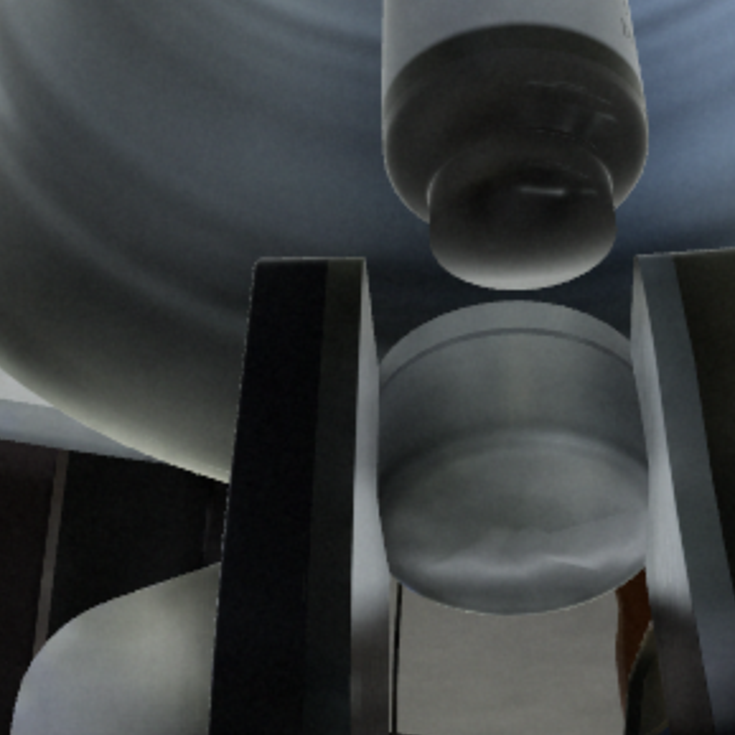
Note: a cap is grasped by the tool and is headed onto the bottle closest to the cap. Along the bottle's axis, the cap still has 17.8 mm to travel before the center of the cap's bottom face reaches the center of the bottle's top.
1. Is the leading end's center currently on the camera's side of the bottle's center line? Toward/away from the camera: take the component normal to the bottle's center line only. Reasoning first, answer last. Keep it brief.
Leading end at (510, 401), bottle at (523, 237)
Gap along the axis ≈ 17.8 mm
Pushed straight on, it lands at (498, 219)
Its miss has a component of 19.8 px towards the camera
Scale that way ≈ 7.0 px/mm
Offset = 19.8 / 7.0 = 2.8 mm
So: Yes

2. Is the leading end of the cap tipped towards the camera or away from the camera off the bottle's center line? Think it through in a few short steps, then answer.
If it were straight, the cap would be seen about 60° from end-on
It's seen about 45° from end-on
Its tail end leans 60 - 45 = 15° towards the camera, so its leading end points away from the camera
So: Away
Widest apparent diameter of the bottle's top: 187 px
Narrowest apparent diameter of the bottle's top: 110 px
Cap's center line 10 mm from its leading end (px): (516, 497)
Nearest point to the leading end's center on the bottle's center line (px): (537, 417)
